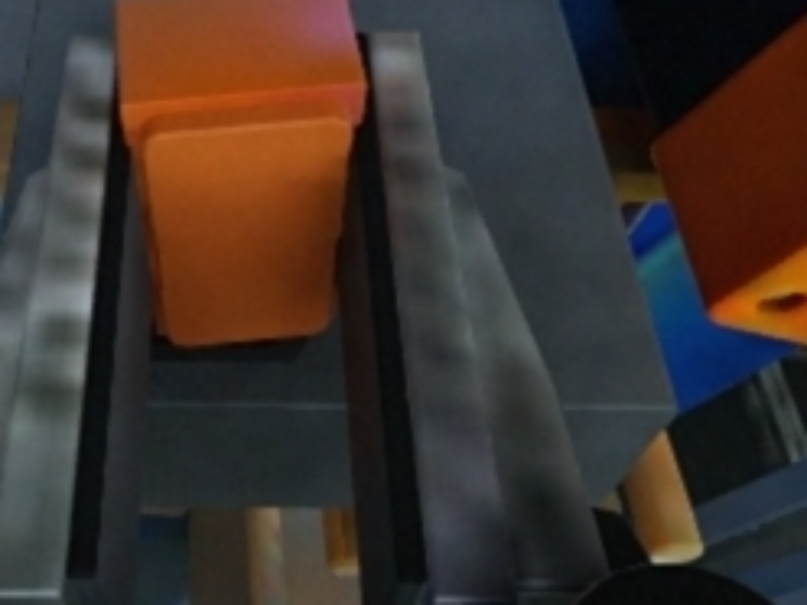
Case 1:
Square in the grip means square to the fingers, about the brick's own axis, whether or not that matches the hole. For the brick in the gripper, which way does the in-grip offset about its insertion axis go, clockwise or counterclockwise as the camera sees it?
counterclockwise
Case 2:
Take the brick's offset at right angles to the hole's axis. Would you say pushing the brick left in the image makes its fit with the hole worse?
No
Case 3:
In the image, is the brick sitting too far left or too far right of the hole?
Right
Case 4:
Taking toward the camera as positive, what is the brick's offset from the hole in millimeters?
9.8 mm
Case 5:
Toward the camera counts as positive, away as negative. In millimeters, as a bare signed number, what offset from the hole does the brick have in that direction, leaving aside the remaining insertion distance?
9.8
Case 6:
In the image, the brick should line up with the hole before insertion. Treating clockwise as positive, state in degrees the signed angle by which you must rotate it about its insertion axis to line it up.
+6°
